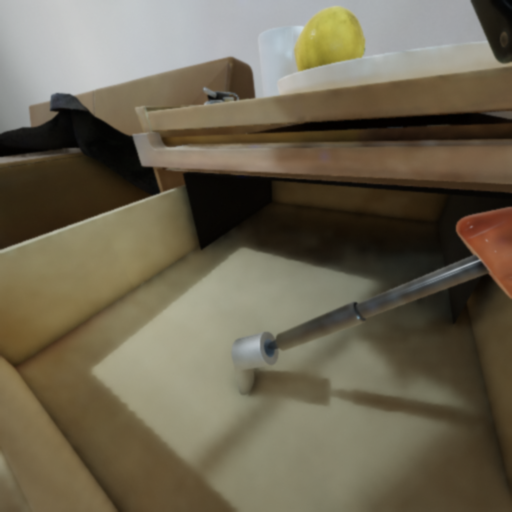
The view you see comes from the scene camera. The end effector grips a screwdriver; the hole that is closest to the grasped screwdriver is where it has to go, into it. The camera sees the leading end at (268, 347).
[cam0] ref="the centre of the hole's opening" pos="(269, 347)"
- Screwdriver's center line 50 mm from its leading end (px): (341, 318)
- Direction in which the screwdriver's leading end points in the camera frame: [-0.64, 0.50, 0.58]
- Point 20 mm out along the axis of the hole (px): (298, 341)
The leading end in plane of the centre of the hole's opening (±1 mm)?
Yes
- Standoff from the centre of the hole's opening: 0.2 mm
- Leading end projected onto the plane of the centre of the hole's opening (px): (267, 347)
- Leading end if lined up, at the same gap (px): (269, 347)
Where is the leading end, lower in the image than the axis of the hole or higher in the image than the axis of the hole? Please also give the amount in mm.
Higher, 0.4 mm
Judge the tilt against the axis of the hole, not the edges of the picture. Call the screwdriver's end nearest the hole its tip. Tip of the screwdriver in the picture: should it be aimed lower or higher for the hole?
higher
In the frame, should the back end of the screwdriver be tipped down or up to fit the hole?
down
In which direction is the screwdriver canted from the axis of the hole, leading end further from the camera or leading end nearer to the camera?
Further
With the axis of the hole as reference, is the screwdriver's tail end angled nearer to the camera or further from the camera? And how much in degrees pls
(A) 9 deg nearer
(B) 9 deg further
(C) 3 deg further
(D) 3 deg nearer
A
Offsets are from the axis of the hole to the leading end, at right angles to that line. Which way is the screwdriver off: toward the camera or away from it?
Toward the camera, 1.6 mm.
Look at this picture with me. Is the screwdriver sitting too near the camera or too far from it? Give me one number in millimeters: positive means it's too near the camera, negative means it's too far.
+1.6 mm
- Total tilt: 11 deg
